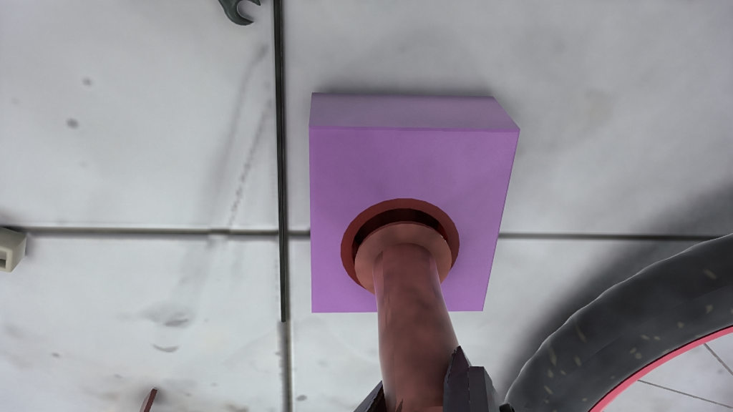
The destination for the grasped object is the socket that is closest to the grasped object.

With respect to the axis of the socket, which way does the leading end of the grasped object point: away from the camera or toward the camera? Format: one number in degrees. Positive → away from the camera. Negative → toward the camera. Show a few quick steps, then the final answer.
If it were straight, the grasped object would be seen about 37° from end-on
It's seen about 39° from end-on
Its tail end leans 39 - 37 = 2° away from the camera, so its leading end points toward the camera
Final answer: -2
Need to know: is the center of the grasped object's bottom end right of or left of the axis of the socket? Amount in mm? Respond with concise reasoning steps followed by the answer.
Leading end at x=402, y=260, socket at x=400, y=250
Gap along the axis ≈ 3.2 mm
Pushed straight in, it lands at x=401, y=255
Its miss has a component of 0.3 px right
Scale that way ≈ 2.22 px/mm
Offset = 0.3 / 2.22 = 0.1 mm
Final answer: 0.1 mm right
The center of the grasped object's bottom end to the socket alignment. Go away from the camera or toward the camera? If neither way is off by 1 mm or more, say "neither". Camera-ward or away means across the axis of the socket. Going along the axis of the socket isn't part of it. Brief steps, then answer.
Leading end at x=402, y=260, socket at x=400, y=250
Gap along the axis ≈ 3.2 mm
Pushed straight in, it lands at x=401, y=255
Its miss has a component of 6.0 px away from the camera
Scale that way ≈ 1.79 px/mm
Offset = 6.0 / 1.79 = 3.4 mm
Final answer: toward
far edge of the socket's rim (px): x=407, y=287
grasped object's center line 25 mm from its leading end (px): x=409, y=298
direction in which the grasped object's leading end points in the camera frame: [-0.05, -0.53, 0.85]
